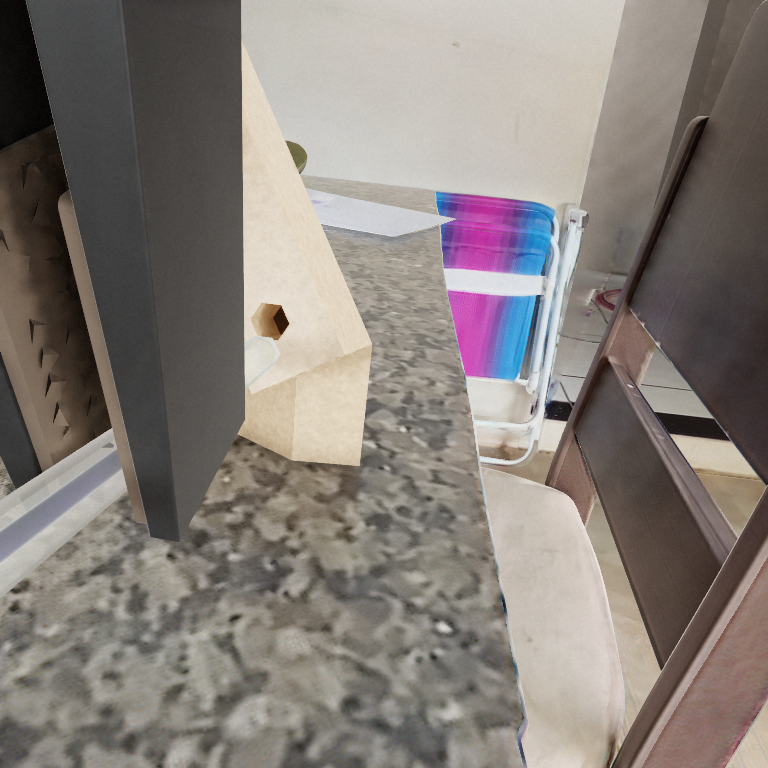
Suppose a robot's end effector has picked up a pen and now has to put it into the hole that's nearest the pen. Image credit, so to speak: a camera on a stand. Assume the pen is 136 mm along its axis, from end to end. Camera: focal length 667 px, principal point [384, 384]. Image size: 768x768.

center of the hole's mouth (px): [269, 321]
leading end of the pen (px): [263, 351]
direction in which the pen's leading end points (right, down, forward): [0.13, -0.28, 0.95]
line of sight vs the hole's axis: 17°
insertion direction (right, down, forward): [0.13, -0.12, 0.99]
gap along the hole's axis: 2.2 mm
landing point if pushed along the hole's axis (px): [266, 350]
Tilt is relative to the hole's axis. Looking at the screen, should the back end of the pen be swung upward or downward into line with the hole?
upward
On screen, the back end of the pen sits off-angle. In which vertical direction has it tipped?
Down
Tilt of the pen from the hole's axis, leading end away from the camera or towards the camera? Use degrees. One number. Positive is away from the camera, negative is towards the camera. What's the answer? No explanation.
-2
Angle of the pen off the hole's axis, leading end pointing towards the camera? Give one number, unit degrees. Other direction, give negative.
2
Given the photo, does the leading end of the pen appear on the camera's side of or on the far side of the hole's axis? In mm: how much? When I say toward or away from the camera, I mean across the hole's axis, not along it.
far side, 1.9 mm
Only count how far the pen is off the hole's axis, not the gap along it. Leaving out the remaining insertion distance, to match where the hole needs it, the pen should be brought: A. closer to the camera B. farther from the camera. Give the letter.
A
